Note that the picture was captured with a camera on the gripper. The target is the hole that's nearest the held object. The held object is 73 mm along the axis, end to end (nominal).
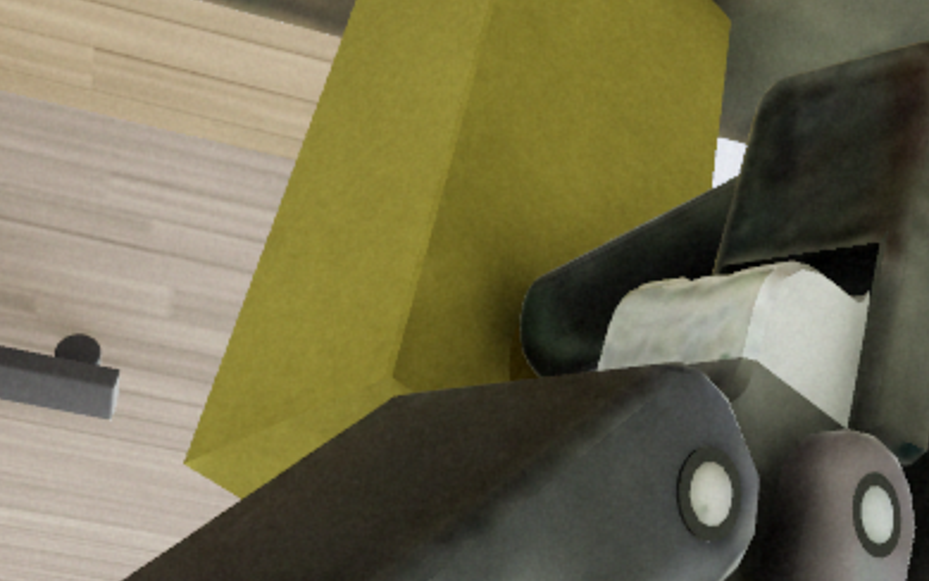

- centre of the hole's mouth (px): (552, 374)
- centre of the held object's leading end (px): (544, 336)
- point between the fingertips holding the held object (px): (901, 123)
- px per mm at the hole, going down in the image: 9.4
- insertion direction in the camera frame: [-0.82, 0.37, 0.44]
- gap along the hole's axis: 1.1 mm
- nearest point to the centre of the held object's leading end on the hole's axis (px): (560, 371)
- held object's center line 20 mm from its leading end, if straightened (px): (693, 274)
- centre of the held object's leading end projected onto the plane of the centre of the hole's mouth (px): (536, 339)
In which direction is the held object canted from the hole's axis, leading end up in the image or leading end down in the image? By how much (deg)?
down, 4°
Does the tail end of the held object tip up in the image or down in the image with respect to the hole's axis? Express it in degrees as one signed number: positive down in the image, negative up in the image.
-4
